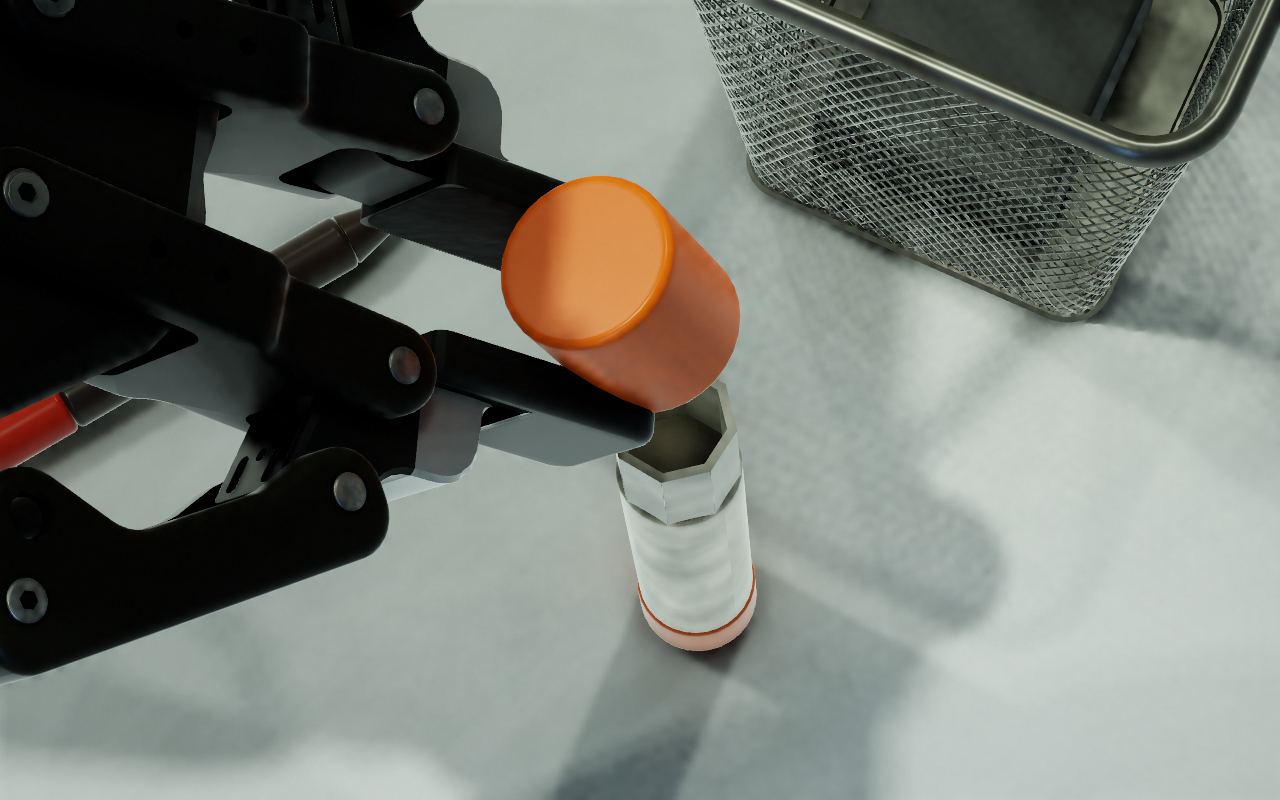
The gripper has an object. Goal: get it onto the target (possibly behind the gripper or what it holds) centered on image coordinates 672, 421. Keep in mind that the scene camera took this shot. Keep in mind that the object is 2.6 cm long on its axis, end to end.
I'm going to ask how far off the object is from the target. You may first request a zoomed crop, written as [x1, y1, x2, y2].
[480, 160, 880, 560]
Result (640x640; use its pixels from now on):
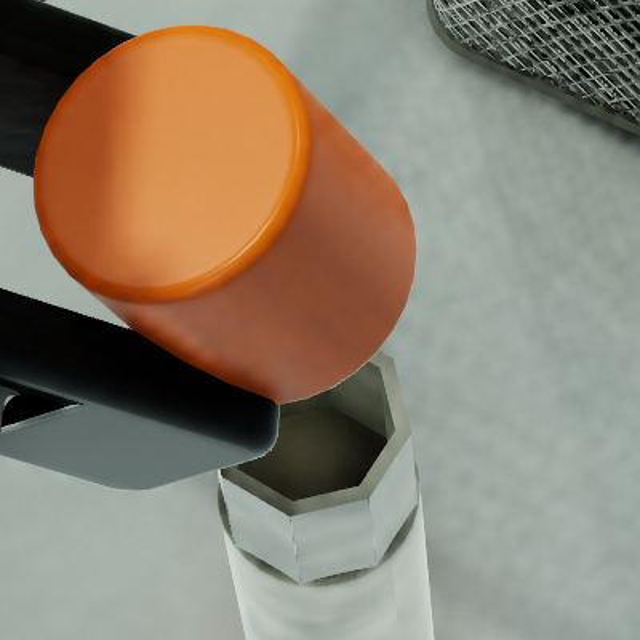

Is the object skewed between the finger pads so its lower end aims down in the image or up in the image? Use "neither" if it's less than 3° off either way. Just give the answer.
neither

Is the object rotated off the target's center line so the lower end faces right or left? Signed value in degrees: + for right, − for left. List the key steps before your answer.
Lower end at [286, 273]
20 mm back along its center line: [196, 188]
If it were straight, that would be at [276, 187]
The difference has a component of 79.4 px left
At about 12.24 px/mm, that's 79.4 / 12.24 = 6.5 mm
Its top leans asin(6.5 / 20) = 19° that way, so its lower end points right
So: 19

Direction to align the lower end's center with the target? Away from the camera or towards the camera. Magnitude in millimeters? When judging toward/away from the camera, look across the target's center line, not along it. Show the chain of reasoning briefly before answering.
Lower end at [286, 273], target at [307, 418]
Gap along the axis ≈ 38.1 mm
Pushed straight on, it lands at [304, 419]
Its miss has a component of 0.9 px towards the camera
Scale that way ≈ 10.26 px/mm
Offset = 0.9 / 10.26 = 0.1 mm
So: 0.1 mm away

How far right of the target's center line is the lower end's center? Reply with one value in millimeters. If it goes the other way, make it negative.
-0.3

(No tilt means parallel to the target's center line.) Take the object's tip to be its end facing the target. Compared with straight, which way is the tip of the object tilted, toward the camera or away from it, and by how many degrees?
Toward the camera, 4°

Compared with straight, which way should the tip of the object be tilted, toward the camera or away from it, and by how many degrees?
Away from the camera, 4°
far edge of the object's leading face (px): [273, 145]
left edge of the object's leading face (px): [155, 309]
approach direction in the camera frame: [0.05, 0.33, 0.94]
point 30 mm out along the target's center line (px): [293, 305]
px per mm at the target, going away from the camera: 10.3
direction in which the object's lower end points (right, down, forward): [0.38, 0.33, 0.87]
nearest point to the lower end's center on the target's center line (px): [289, 272]
